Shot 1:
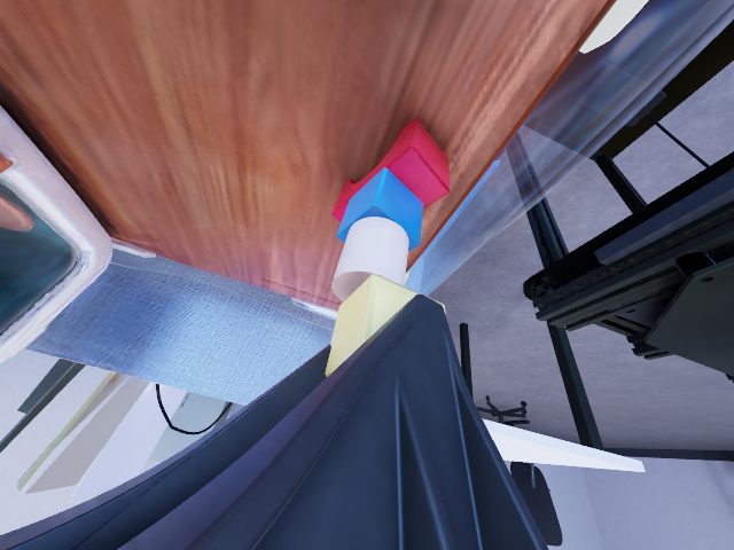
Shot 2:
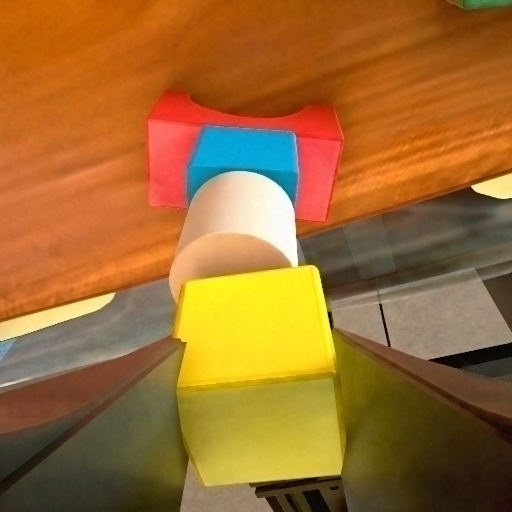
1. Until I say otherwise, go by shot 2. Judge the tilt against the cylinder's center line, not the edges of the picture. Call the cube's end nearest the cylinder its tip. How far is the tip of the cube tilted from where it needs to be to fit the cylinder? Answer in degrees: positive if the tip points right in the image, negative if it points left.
-2°

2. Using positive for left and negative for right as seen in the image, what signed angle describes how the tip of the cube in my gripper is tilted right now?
2°

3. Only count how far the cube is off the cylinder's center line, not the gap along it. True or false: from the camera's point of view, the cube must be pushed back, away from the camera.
False

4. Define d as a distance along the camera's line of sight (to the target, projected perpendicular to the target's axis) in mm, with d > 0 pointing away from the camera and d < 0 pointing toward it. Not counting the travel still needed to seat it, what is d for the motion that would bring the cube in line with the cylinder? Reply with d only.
-7

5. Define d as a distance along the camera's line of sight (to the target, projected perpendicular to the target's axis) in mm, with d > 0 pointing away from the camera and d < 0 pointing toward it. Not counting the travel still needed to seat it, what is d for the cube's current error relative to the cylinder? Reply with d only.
7

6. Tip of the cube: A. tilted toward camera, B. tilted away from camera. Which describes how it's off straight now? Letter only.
A

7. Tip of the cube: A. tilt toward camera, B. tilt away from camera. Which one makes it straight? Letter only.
B

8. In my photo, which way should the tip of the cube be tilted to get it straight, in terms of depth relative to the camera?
Away from the camera

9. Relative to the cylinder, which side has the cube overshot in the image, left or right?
Right

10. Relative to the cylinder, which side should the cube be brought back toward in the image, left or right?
Left

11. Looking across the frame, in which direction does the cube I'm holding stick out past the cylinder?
To the right.
